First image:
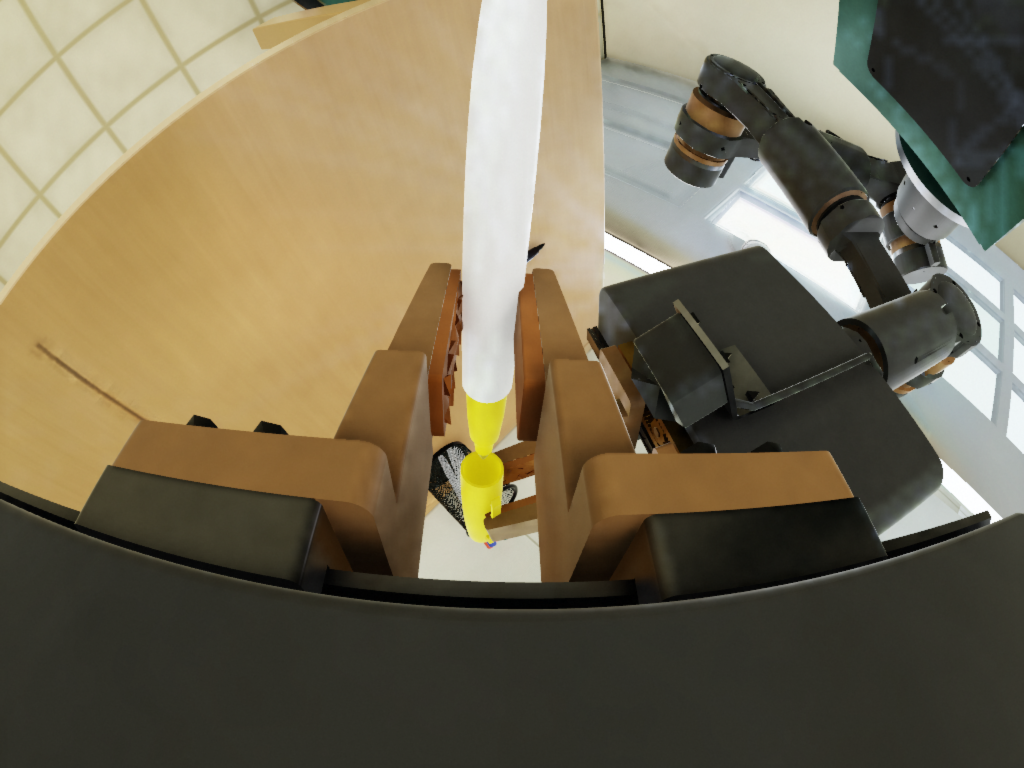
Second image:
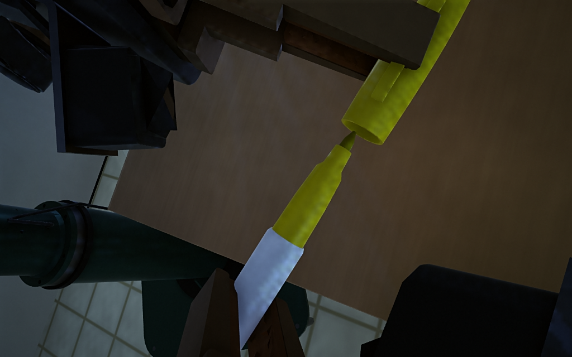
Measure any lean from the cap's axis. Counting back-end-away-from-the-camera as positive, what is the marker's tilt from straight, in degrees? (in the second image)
-2 degrees
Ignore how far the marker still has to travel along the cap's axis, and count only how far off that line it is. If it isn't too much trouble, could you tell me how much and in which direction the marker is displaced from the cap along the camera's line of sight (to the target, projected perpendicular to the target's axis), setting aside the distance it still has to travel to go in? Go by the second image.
3 mm away from the camera
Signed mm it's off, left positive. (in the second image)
2 mm
